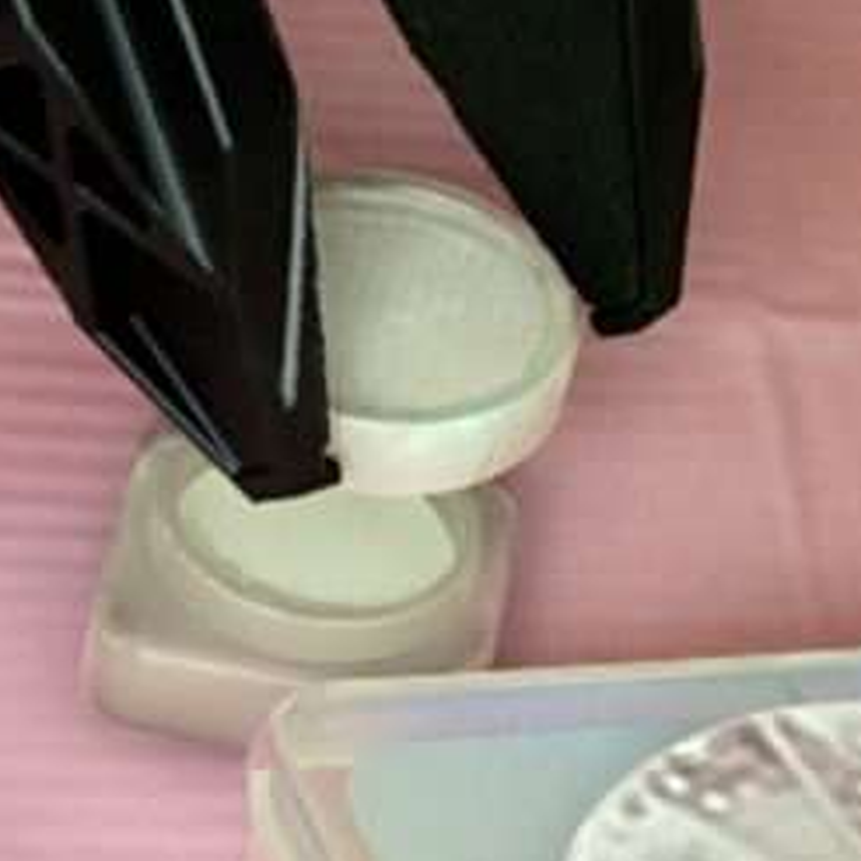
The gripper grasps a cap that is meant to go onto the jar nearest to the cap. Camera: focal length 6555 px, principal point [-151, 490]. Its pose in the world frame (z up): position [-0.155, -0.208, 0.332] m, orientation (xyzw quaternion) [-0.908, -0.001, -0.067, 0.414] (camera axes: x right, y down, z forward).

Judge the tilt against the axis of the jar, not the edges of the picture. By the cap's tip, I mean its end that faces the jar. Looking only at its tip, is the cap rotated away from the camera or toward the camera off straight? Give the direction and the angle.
Away from the camera, 1.6°
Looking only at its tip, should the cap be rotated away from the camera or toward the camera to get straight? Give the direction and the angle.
Toward the camera, 1.6°
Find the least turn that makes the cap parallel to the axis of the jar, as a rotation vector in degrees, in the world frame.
[-1, 1, 0]
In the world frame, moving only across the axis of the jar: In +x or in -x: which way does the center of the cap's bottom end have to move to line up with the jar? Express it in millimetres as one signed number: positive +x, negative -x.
-2.7
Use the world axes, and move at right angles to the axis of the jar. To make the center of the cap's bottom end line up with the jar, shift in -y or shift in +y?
-y
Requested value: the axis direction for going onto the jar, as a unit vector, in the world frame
[0.00, 0.00, -1.00]
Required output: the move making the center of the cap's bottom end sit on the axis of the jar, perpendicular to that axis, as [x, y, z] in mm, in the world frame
[-2.7, -6.6, 0.0]
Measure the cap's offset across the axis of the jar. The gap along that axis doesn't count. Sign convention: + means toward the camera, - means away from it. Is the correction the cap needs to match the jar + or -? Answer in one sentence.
The correction is +.
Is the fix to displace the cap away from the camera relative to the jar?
No
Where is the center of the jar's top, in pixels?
[322, 510]
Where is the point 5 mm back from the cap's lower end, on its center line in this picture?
[379, 309]
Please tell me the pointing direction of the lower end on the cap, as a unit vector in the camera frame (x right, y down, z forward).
[-0.11, 0.74, 0.67]
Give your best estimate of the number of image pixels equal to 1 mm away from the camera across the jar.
8.4
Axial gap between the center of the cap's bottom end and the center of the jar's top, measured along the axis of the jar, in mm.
9.6 mm
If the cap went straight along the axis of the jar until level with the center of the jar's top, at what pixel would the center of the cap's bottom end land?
[347, 455]
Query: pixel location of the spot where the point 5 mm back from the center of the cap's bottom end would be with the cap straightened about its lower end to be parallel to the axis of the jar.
[380, 308]
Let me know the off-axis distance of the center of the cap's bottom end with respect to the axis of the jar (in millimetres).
7.1
